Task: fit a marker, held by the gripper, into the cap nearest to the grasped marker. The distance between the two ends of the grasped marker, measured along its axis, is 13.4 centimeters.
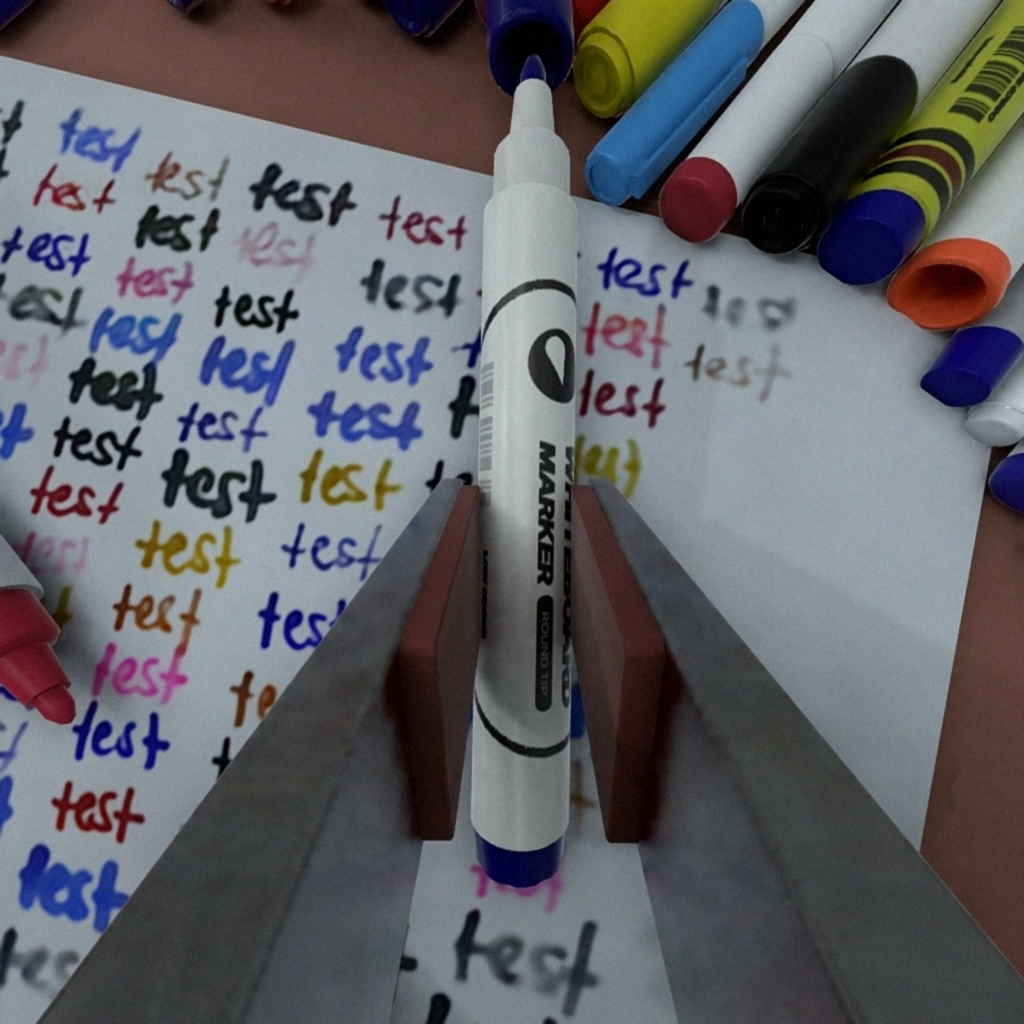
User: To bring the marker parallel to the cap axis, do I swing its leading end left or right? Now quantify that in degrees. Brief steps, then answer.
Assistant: Leading end at [533, 56]
50 mm back along its center line: [528, 352]
If it were straight, that would be at [545, 349]
The difference has a component of 17.7 px left
At about 6.0 px/mm, that's 17.7 / 6.0 = 2.9 mm
Its back end leans asin(2.9 / 50) = 3° that way, so its leading end points right
=> Left, 3°

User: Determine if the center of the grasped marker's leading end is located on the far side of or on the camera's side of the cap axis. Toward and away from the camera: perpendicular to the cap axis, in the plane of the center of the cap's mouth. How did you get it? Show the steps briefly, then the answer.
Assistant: Leading end at [533, 56], cap at [531, 61]
Gap along the axis ≈ 9.3 mm
Pushed straight in, it lands at [531, 2]
Its miss has a component of 57.9 px towards the camera
Scale that way ≈ 6.09 px/mm
Offset = 57.9 / 6.09 = 9.5 mm
=> Camera's side

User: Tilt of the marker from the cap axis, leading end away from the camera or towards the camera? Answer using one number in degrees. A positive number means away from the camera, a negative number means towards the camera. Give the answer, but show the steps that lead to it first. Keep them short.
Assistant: If it were straight, the marker would be seen about 43° from end-on
It's seen about 44° from end-on
Its back end leans 44 - 43 = 1° away from the camera, so its leading end points towards the camera
=> -1
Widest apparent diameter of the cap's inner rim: 76 px
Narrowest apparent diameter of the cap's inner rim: 69 px
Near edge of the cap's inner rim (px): [529, 20]
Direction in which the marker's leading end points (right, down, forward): [0.02, -1.00, 0.00]
